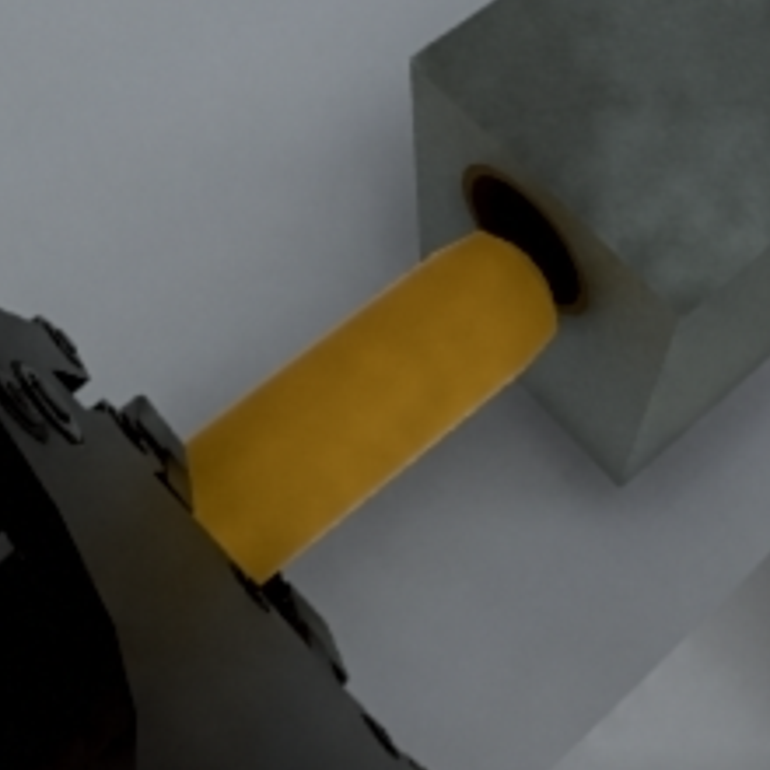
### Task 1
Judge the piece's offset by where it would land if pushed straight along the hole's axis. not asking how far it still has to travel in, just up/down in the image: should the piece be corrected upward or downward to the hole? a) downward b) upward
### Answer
b
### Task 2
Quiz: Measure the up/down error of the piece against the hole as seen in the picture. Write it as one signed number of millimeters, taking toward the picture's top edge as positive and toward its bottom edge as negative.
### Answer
-3.4 mm
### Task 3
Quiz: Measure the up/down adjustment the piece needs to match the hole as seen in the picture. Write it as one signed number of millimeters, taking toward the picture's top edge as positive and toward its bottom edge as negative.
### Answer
+3.4 mm
